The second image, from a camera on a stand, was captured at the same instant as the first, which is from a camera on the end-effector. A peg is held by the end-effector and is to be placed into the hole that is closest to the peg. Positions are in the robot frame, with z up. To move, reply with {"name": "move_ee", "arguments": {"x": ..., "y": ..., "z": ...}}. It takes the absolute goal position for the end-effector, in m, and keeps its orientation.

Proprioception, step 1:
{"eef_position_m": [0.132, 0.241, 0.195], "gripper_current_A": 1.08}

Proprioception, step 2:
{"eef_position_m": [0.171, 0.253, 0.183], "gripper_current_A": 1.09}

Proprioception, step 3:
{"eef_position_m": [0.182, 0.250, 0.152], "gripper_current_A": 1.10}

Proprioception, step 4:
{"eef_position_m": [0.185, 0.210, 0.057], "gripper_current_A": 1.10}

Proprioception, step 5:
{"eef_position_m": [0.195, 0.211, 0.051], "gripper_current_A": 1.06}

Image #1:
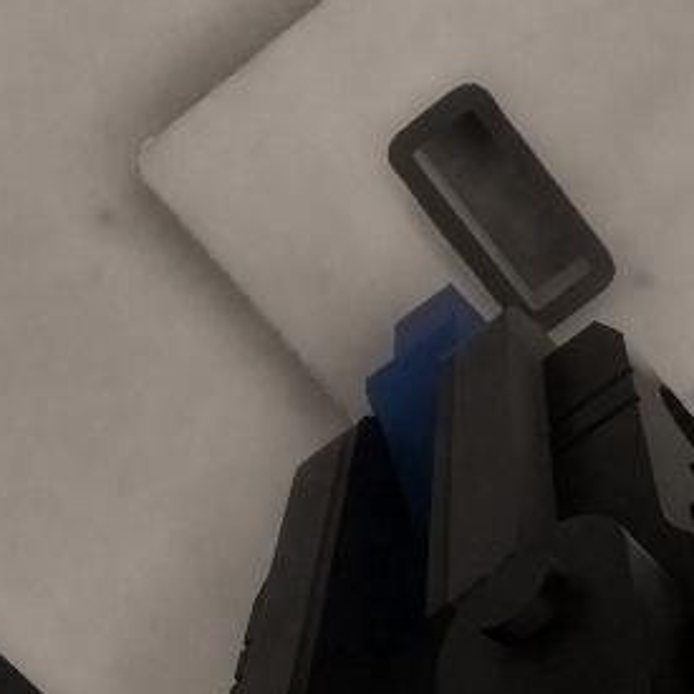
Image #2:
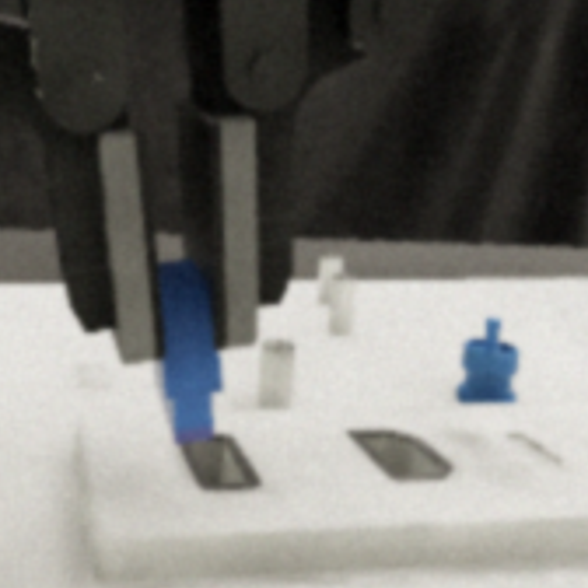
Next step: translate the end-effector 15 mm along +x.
{"name": "move_ee", "arguments": {"x": 0.210, "y": 0.211, "z": 0.051}}
